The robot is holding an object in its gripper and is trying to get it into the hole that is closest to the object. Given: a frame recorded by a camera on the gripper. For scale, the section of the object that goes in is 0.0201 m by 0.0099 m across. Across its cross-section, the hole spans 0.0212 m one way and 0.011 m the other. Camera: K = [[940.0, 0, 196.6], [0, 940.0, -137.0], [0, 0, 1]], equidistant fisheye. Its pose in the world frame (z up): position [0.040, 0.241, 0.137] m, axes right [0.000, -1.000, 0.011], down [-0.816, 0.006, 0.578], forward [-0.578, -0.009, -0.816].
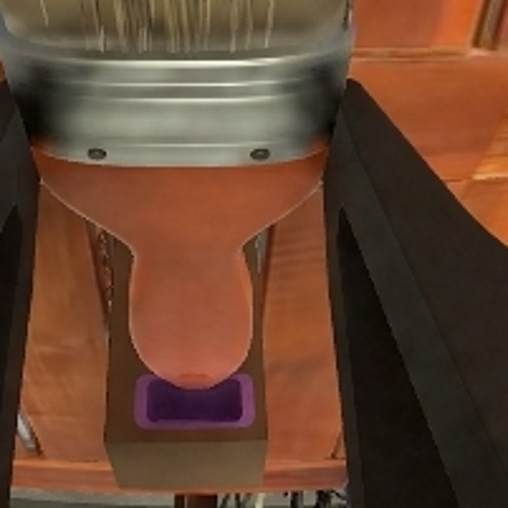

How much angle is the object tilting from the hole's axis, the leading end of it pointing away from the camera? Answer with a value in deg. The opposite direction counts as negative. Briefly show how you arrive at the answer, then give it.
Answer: Leading end at [195, 374]
50 mm back along its center line: [190, 305]
If it were straight, that would be at [189, 265]
The difference has a component of 38.1 px closer to the camera
At about 4.8 px/mm, that's 38.1 / 4.8 = 7.9 mm
Its back end leans asin(7.9 / 50) = 9° that way, so its leading end points farther from the camera
Answer: 9

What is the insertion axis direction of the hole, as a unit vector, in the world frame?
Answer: [-1.00, -0.02, 0.00]

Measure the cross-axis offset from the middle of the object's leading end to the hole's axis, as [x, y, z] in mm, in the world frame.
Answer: [0.0, 0.3, 4.3]

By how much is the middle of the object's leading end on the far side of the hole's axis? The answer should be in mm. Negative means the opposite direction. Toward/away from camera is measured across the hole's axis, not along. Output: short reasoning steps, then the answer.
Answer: Leading end at [195, 374], hole at [194, 401]
Gap along the axis ≈ 5.8 mm
Pushed straight in, it lands at [195, 384]
Its miss has a component of 16.8 px farther from the camera
Scale that way ≈ 3.91 px/mm
Offset = 16.8 / 3.91 = 4.3 mm
Answer: 4.3

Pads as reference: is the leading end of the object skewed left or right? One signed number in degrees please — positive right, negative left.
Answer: 1

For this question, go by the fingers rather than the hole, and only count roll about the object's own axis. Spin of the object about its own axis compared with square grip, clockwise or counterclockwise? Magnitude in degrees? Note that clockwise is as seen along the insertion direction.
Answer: 0°

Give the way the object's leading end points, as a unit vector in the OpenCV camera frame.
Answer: [0.01, 0.71, 0.70]

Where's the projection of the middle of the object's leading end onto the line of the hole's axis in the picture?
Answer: [193, 391]

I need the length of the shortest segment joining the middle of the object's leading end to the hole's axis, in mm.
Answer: 4.3 mm
